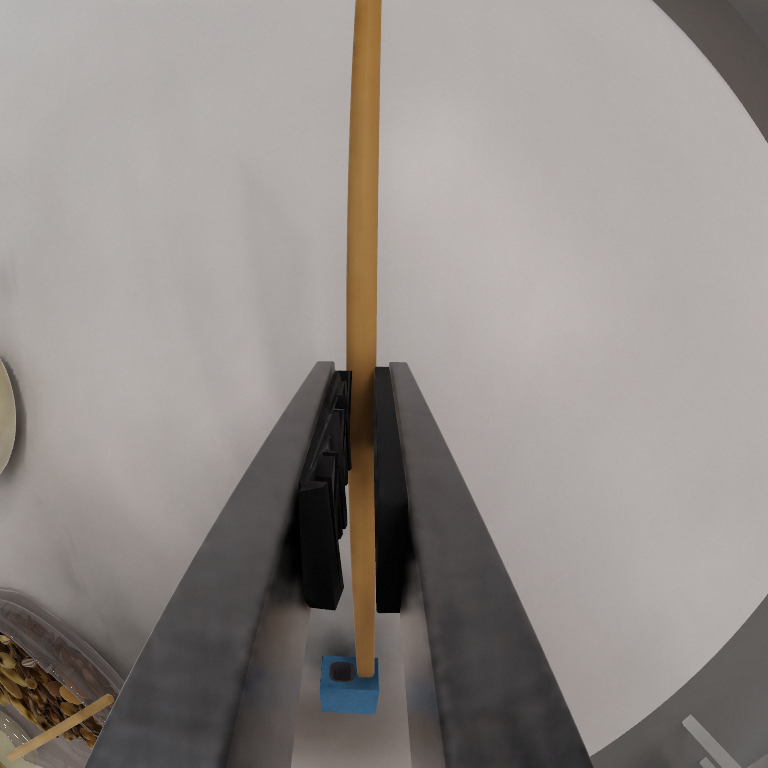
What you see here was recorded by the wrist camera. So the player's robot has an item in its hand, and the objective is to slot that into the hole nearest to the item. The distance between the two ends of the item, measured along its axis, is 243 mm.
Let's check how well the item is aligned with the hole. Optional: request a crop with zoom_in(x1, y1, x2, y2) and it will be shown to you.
zoom_in(300, 610, 420, 730)
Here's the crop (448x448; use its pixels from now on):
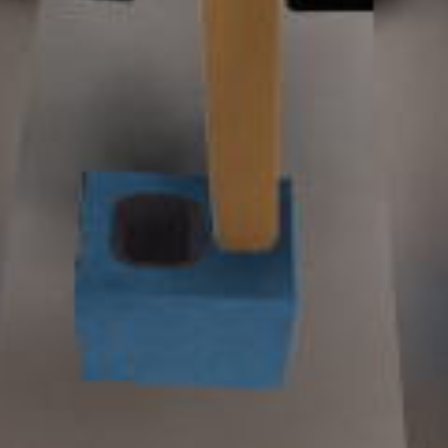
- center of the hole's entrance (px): [156, 230]
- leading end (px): [245, 228]
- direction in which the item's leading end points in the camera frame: [-0.02, 0.93, 0.37]
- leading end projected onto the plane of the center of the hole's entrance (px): [245, 234]
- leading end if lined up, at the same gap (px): [156, 224]
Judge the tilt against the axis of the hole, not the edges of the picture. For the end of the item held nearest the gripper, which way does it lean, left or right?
left
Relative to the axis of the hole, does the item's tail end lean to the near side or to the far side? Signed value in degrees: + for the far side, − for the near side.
-5
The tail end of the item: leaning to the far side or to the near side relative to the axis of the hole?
near side
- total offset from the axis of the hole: 10 mm
